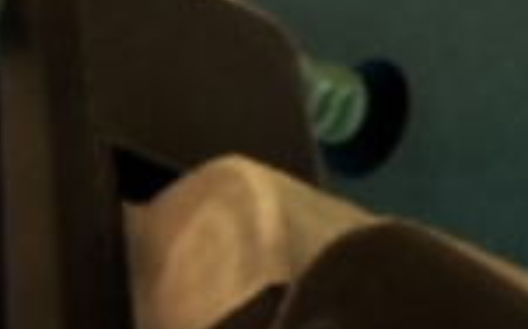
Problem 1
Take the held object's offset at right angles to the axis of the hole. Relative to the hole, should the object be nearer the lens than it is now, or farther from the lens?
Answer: Farther
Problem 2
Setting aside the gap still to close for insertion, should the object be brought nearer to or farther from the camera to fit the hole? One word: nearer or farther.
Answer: farther
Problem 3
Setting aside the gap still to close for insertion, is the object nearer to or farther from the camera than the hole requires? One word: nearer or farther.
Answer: nearer
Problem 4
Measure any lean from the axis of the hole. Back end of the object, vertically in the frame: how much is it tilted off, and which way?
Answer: 4.8°, down
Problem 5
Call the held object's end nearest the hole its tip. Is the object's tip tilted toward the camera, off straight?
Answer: No.
